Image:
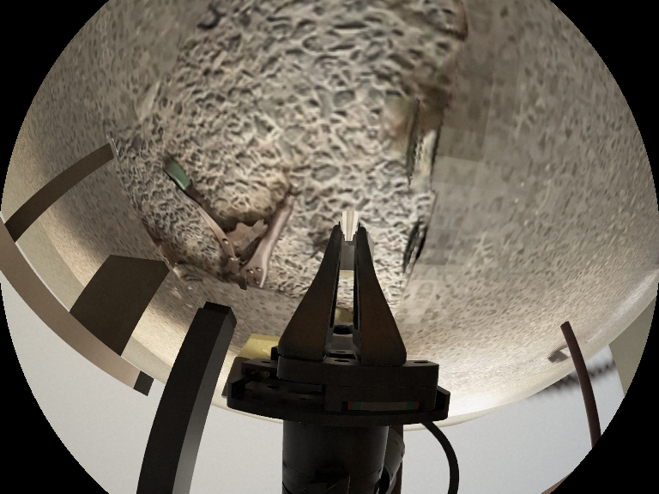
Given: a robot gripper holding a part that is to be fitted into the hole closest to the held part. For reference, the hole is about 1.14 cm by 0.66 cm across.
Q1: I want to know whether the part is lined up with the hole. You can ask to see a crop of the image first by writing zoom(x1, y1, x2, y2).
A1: zoom(290, 190, 390, 290)
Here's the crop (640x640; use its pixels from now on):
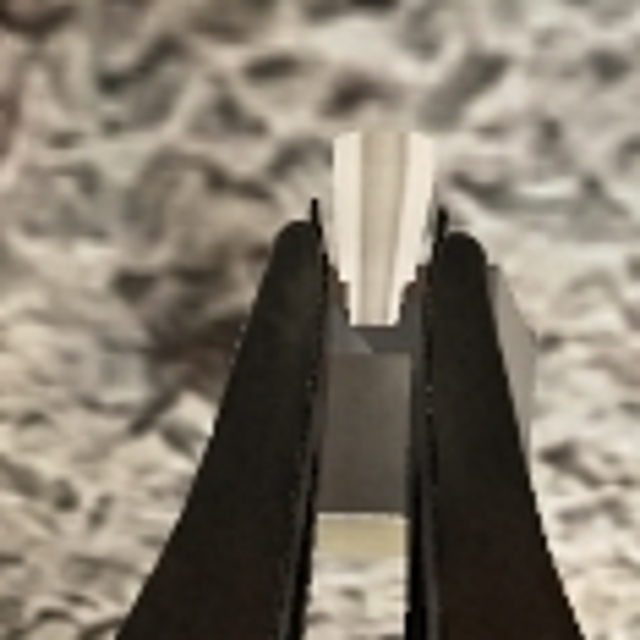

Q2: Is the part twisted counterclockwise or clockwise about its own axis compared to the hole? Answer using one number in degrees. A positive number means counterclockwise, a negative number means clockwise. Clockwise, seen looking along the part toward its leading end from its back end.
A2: 2.1

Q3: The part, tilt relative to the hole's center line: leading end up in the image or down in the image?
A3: up

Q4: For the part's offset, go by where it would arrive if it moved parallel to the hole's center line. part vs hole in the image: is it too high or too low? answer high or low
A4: high

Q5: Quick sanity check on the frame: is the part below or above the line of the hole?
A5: Above
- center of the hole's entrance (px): [376, 327]
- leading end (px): [373, 313]
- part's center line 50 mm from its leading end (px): [381, 203]
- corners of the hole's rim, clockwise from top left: [332, 300], [425, 301], [422, 356], [327, 354]
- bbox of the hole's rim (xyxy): [327, 300, 425, 356]
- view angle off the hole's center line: 19.7°
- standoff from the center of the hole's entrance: 1 mm
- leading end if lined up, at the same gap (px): [375, 326]
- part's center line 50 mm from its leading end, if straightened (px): [250, 154]
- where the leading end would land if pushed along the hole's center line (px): [374, 315]
